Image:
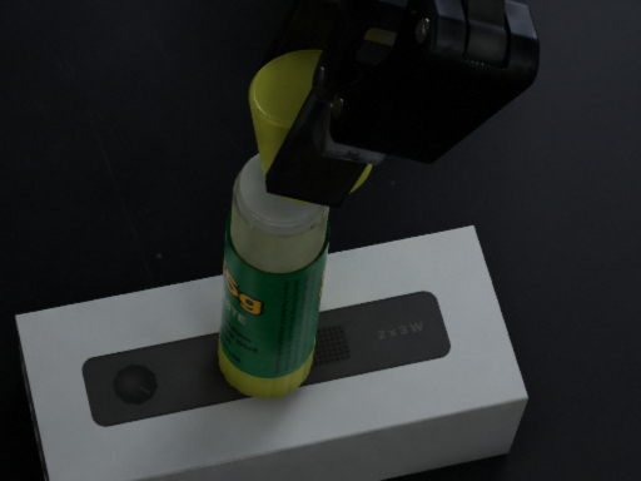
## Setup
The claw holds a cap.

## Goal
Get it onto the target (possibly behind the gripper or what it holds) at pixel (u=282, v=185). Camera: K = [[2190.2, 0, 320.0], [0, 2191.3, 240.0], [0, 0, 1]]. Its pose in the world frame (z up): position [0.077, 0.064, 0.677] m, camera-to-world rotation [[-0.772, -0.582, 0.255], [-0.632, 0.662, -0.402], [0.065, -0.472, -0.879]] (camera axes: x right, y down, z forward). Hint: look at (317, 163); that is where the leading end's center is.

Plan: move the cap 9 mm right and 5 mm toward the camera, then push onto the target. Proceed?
Not yet. That move goes the wrong way. Tilt the cap's back end 12 deg right and 13 deg toward the camera, pivoting on its leading end. Move the cap 9 mm left and 5 mm toward the camera. Then push it straight on.
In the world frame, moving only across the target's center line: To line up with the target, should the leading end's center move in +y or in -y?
+y
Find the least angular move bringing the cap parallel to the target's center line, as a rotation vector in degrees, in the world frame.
[-4, -17, 0]
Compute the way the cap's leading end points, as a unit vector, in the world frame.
[-0.30, 0.07, -0.95]
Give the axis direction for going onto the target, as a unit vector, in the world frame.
[0.00, 0.00, -1.00]
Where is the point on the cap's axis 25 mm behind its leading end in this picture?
(306, 97)
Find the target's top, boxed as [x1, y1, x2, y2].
[236, 146, 328, 226]
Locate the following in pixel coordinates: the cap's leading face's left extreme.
(262, 165)
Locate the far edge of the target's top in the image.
(287, 146)
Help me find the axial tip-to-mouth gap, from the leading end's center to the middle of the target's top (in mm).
7 mm
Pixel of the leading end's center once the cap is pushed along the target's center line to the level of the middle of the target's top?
(316, 175)
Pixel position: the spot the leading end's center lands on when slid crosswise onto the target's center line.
(283, 174)
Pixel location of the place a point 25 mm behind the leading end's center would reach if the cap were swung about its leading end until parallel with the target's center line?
(323, 115)
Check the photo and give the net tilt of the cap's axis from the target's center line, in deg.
18 deg
